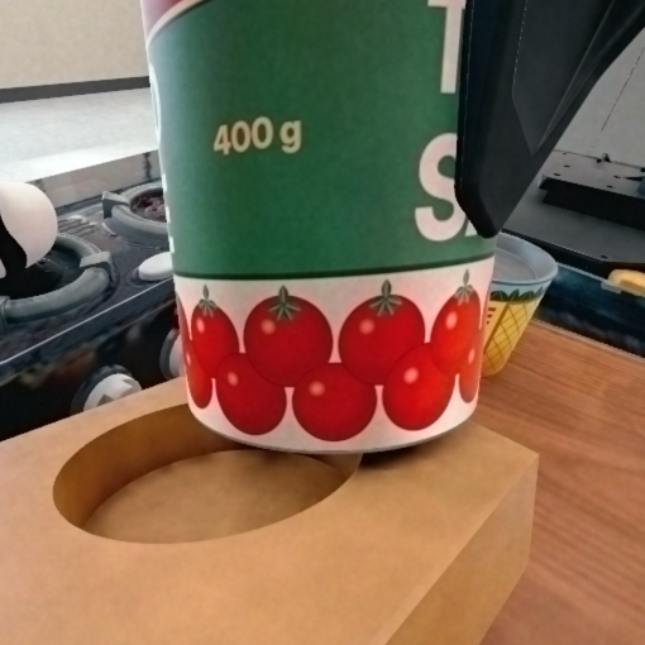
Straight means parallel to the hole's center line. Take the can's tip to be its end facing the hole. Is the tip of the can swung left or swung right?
It's swung left.
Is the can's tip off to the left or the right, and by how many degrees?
The left, 4°
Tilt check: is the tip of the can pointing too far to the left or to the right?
left
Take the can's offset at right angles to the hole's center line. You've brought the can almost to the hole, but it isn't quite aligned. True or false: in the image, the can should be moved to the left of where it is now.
True
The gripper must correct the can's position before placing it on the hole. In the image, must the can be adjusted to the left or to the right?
To the left
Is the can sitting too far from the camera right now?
Yes
